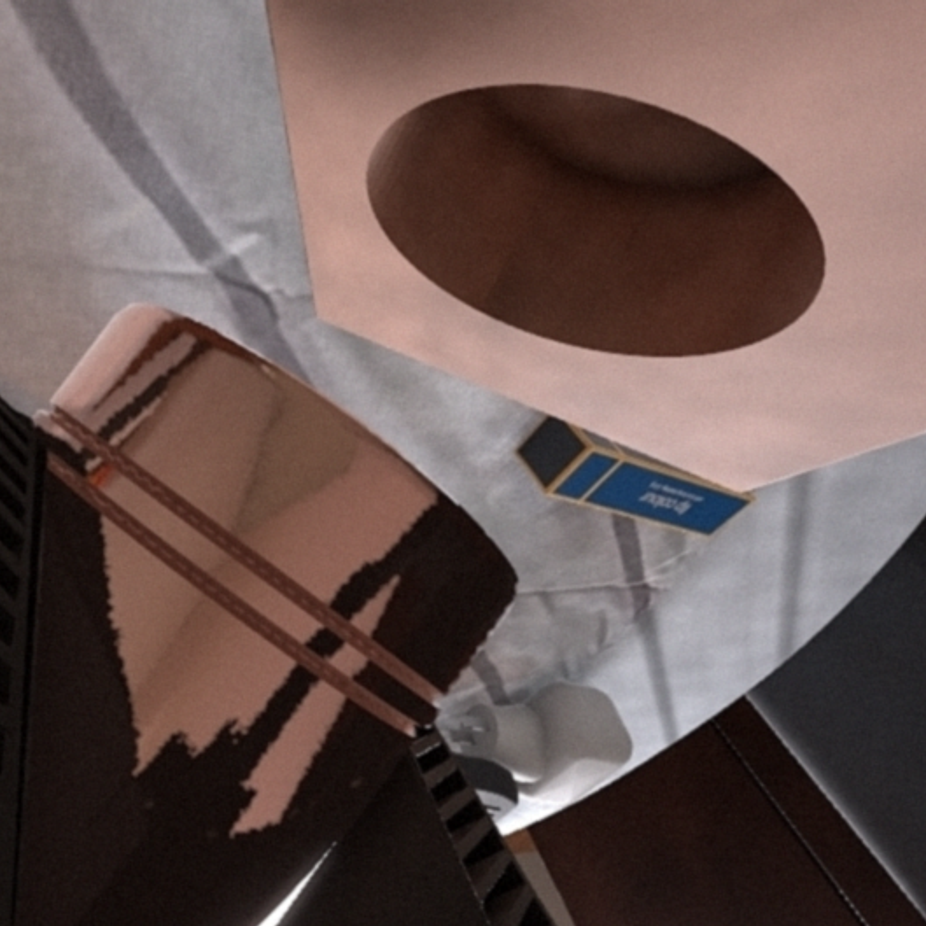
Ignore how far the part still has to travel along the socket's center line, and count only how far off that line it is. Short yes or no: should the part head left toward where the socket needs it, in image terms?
No
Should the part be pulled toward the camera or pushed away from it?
pushed
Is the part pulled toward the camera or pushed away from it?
pulled
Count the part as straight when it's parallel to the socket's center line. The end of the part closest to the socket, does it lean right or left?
It leans right.
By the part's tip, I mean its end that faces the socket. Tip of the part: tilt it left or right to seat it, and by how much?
Left by 9°
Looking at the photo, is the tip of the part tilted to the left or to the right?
To the right.
